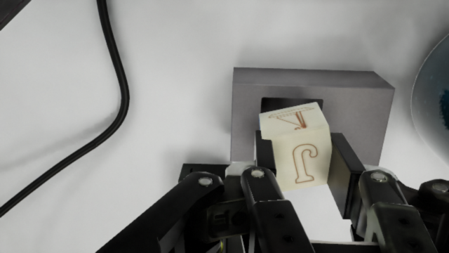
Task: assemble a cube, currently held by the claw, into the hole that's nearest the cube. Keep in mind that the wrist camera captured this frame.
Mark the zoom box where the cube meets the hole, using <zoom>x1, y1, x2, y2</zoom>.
<zoom>230, 50, 360, 180</zoom>
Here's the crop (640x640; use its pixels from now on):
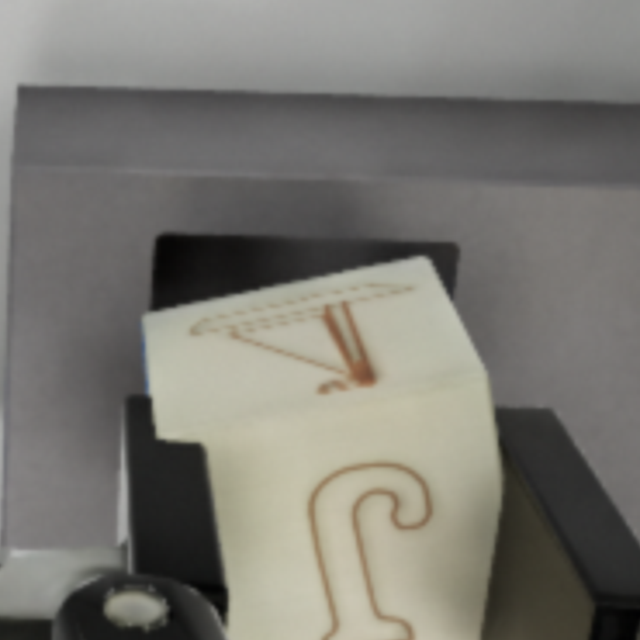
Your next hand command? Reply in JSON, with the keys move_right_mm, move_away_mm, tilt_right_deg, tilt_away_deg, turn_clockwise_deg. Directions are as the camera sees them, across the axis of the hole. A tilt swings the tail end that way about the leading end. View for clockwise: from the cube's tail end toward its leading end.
{"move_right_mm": -0.1, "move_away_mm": -0.3, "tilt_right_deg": 1, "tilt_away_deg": -1, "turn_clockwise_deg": 15}
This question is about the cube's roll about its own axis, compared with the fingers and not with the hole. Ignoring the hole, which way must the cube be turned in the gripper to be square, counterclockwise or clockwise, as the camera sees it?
It must be turned clockwise in the gripper.
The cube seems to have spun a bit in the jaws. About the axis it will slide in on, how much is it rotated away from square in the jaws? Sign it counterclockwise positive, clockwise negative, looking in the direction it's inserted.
15°
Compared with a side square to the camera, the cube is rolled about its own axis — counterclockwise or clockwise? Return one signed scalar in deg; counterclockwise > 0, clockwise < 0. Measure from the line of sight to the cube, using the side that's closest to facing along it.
-4
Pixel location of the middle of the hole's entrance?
(293, 375)
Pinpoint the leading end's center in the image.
(305, 408)
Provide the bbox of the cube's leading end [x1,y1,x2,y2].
[138, 251, 466, 553]
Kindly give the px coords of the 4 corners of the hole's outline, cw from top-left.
(155, 232), (461, 242), (424, 509), (138, 499)
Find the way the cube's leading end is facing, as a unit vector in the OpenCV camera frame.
[0.05, -0.42, 0.91]
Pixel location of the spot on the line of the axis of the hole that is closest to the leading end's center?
(303, 406)
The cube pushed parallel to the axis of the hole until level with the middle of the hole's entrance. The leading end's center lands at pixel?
(295, 377)
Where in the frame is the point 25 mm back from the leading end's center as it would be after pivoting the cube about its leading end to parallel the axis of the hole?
(339, 521)
